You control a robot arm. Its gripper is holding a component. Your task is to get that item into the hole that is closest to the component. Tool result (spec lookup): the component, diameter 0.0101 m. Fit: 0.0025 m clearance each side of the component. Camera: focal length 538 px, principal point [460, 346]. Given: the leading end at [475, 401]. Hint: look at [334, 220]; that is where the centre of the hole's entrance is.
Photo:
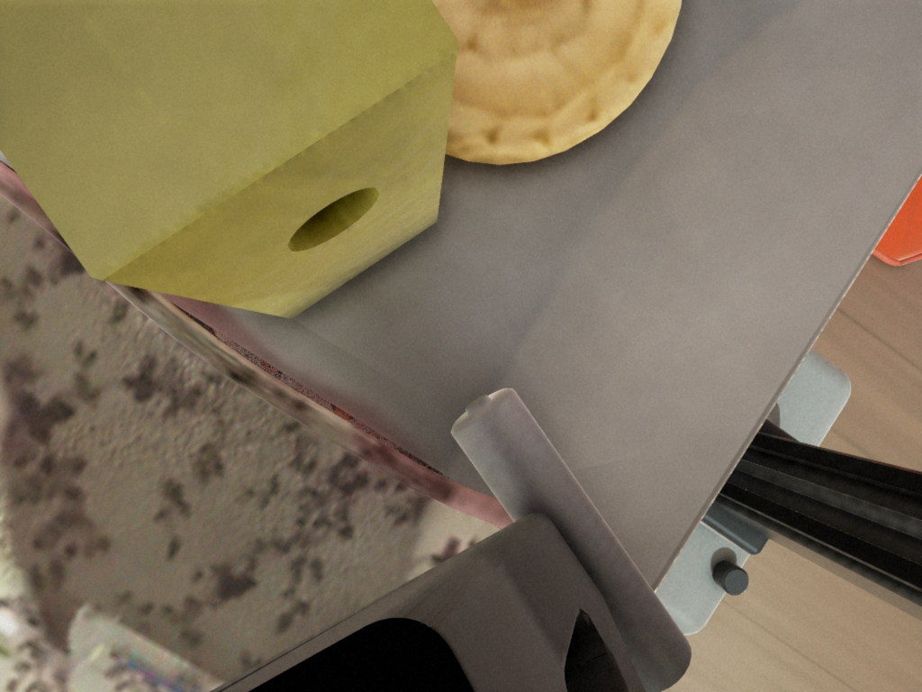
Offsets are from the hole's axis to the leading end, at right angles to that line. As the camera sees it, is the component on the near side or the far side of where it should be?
the near side

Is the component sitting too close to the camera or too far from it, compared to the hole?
Too close

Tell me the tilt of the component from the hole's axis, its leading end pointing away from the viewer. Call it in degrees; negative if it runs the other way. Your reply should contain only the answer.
-1

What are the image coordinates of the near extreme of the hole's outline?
[324, 207]

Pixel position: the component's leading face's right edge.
[507, 379]

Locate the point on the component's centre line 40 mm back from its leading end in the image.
[640, 637]

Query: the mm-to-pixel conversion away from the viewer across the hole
2.0

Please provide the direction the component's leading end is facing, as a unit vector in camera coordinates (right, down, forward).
[-0.57, -0.82, -0.07]

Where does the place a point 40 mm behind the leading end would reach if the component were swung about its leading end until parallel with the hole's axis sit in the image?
[641, 643]

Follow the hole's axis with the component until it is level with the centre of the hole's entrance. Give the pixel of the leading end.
[337, 200]

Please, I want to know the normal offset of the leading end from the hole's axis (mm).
7.3 mm
